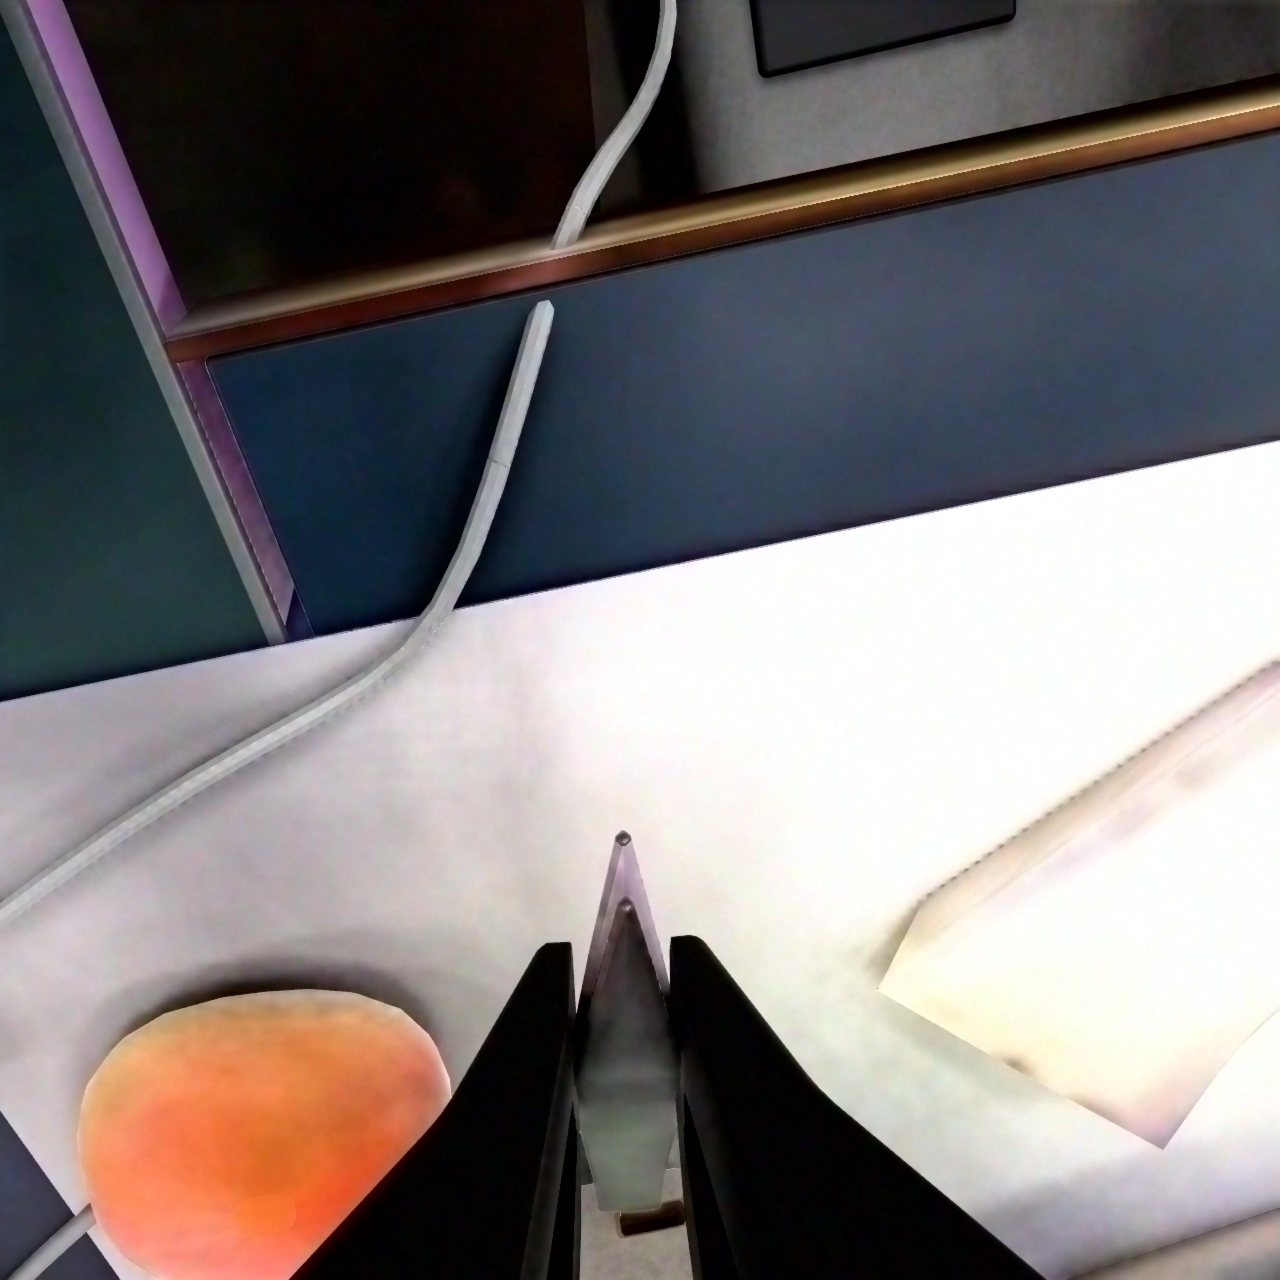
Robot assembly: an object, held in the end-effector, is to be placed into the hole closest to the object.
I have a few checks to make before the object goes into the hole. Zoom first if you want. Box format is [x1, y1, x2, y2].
[560, 1100, 740, 1280]
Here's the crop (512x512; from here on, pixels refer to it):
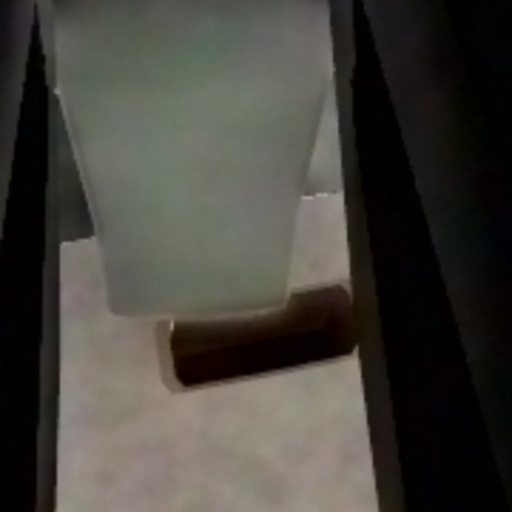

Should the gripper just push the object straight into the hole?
No. Turn the object 7.4 degrees counterclockwise, as seen from its rear end. Move the object 4.9 mm right and 1.9 mm toward the top of the picture. Then push it straight in.

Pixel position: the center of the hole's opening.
(263, 335)

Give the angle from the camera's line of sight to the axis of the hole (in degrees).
8.2 degrees

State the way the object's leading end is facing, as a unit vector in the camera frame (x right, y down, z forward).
[-0.01, 0.58, 0.81]

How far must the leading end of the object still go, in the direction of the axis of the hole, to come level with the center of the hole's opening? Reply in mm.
Can't tell exactly from nearly end-on: probably 8 to 32 mm. A look from the side would help.

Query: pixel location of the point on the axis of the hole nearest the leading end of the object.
(285, 259)

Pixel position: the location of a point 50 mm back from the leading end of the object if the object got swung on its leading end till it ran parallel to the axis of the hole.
(229, 103)

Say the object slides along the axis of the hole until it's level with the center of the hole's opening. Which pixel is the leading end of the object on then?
(185, 369)

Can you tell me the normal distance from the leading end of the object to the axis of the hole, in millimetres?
5.3 mm
